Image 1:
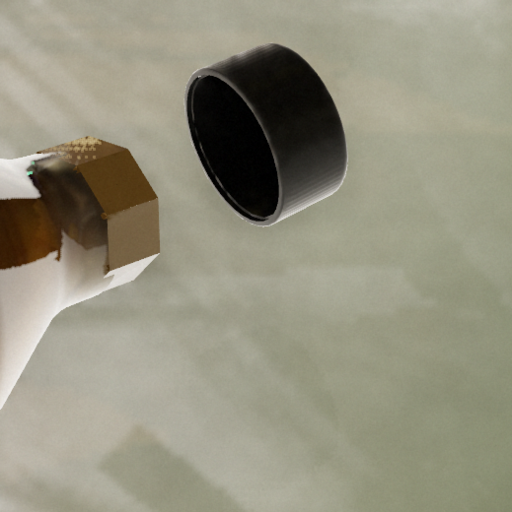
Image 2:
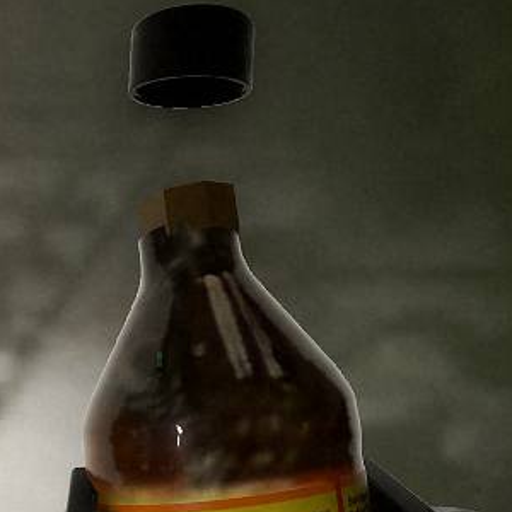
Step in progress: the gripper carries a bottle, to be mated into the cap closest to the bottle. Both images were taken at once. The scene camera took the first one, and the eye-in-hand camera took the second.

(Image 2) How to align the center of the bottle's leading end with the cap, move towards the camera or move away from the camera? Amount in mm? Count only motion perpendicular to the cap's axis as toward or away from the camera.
0.4 mm towards
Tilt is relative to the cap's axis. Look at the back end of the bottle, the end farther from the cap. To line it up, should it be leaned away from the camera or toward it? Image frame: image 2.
Away
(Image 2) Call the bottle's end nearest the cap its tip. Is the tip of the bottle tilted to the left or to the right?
The tip is tilted to the left.
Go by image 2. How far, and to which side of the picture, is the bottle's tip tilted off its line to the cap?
11° to the left
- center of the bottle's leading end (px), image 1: (112, 208)
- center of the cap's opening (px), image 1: (233, 149)
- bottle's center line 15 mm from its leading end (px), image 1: (44, 229)
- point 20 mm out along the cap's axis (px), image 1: (138, 191)
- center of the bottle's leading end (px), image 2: (186, 200)
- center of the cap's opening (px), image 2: (189, 92)
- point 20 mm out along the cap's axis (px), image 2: (185, 176)
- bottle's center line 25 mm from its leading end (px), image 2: (200, 293)
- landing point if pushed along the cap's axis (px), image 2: (191, 93)
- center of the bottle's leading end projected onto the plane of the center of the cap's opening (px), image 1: (236, 152)
